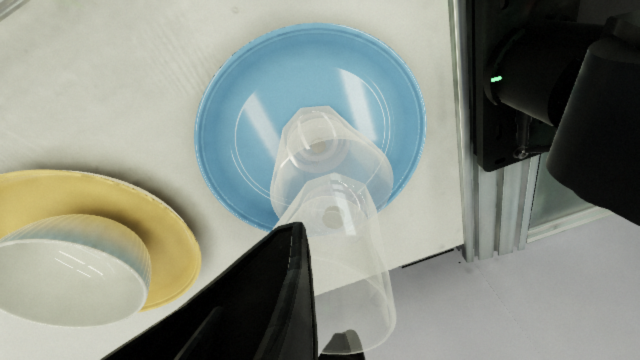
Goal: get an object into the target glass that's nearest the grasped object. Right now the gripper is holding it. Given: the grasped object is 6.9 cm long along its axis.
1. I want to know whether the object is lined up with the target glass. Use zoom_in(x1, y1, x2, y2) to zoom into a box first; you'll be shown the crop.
zoom_in(200, 70, 460, 330)
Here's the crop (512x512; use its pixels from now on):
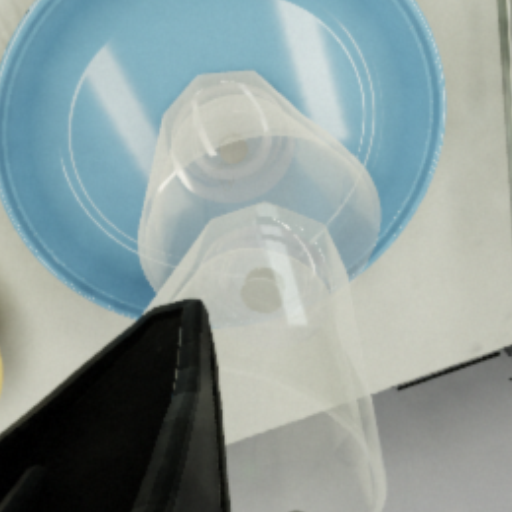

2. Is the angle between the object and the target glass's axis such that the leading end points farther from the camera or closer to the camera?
farther

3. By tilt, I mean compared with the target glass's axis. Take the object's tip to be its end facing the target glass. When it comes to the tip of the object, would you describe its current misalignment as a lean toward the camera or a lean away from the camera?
Away

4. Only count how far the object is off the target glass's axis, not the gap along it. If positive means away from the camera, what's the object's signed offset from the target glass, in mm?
-2.6 mm

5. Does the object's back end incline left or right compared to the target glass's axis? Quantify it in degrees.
18° left

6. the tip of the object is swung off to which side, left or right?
right

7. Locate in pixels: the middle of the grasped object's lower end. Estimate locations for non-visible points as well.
[268, 266]

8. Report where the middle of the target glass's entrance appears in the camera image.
[262, 242]

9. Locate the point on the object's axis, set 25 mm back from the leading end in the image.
[256, 322]

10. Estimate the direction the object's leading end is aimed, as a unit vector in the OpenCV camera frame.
[0.19, -0.52, 0.84]

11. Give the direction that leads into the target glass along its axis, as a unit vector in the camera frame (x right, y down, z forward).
[-0.15, -0.56, 0.82]

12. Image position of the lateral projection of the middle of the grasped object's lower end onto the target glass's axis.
[271, 272]

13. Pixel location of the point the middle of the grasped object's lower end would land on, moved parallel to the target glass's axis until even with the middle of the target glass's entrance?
[259, 236]
